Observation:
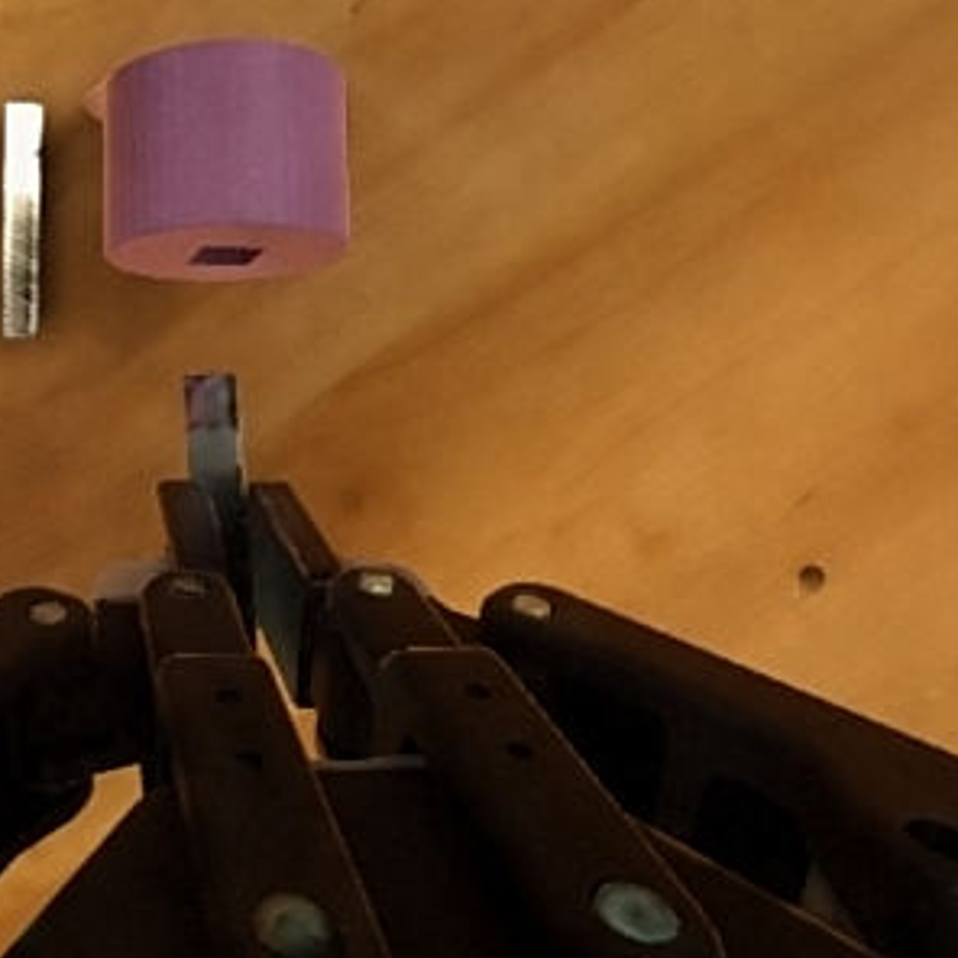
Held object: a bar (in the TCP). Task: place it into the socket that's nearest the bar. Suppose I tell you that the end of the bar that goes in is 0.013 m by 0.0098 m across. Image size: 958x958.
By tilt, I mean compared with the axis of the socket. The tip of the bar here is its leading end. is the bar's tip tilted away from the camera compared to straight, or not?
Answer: yes
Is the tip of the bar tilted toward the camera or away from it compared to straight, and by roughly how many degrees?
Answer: Away from the camera, 9°
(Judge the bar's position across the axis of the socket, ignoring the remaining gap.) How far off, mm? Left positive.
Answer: 3.0 mm
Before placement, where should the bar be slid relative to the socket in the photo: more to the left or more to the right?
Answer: It should be slid more to the right.
